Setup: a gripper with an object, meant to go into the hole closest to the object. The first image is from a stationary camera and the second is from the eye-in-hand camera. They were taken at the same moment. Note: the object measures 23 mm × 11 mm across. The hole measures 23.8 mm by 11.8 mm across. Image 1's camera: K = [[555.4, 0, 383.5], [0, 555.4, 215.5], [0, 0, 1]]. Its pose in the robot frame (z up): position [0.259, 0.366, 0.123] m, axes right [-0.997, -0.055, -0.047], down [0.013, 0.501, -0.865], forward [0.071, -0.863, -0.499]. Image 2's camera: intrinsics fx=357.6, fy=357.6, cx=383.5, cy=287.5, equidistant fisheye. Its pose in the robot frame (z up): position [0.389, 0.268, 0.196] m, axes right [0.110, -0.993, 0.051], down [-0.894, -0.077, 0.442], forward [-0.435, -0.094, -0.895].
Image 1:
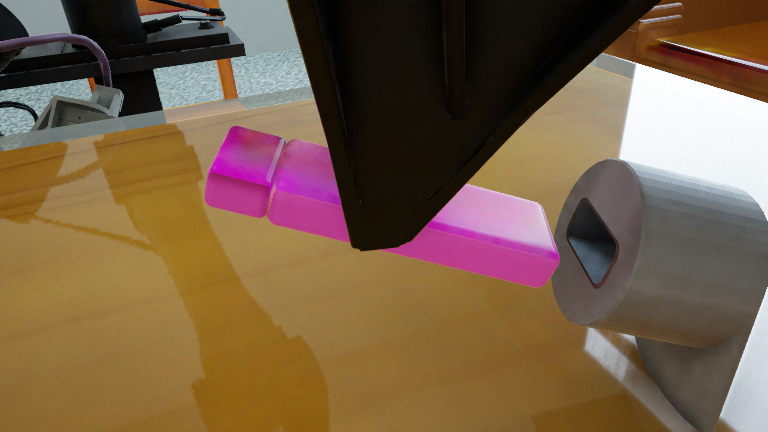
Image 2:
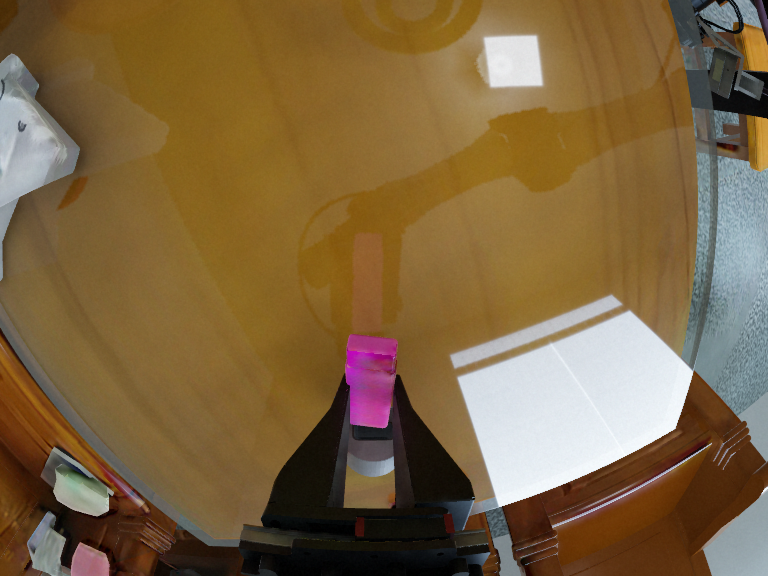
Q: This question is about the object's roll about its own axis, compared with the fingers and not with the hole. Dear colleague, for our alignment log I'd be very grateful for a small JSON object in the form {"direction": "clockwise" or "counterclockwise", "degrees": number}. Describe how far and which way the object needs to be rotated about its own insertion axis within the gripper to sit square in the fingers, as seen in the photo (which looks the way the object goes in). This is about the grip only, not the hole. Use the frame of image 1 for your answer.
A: {"direction": "counterclockwise", "degrees": 6}
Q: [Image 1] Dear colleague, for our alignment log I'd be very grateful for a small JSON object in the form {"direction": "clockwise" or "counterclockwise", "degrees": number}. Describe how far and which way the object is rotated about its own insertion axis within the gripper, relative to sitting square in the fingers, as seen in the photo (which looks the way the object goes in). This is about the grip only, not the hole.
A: {"direction": "clockwise", "degrees": 6}
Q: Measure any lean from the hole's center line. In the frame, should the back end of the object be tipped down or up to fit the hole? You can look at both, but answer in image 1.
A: down
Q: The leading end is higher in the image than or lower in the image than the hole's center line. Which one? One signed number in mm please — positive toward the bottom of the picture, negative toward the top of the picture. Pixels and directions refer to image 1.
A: 3
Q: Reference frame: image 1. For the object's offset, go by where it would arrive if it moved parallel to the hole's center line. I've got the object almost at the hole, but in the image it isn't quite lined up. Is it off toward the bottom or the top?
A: bottom
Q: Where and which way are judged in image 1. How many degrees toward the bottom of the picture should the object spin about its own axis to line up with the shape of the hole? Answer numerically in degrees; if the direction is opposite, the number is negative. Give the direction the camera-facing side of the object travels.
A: -8
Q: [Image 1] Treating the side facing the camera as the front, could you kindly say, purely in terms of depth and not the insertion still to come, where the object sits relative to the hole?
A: In front of it
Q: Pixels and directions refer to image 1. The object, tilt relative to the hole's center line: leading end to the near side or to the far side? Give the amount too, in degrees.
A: far side, 1 degree
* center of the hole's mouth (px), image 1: (590, 240)
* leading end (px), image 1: (545, 245)
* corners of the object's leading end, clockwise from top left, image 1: (545, 202), (566, 261), (545, 293), (527, 232)
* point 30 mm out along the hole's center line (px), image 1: (474, 216)
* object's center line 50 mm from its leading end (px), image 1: (343, 194)
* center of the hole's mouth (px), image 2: (373, 430)
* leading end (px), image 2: (368, 419)
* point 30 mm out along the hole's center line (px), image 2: (375, 408)
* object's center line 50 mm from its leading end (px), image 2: (370, 378)
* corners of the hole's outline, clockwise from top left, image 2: (354, 422), (392, 422), (393, 439), (354, 439)
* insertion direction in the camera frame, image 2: [-0.05, 0.73, 0.68]
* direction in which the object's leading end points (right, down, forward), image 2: [-0.06, 0.70, 0.71]
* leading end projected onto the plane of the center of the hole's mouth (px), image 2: (368, 427)
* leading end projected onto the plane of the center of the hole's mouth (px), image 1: (591, 255)
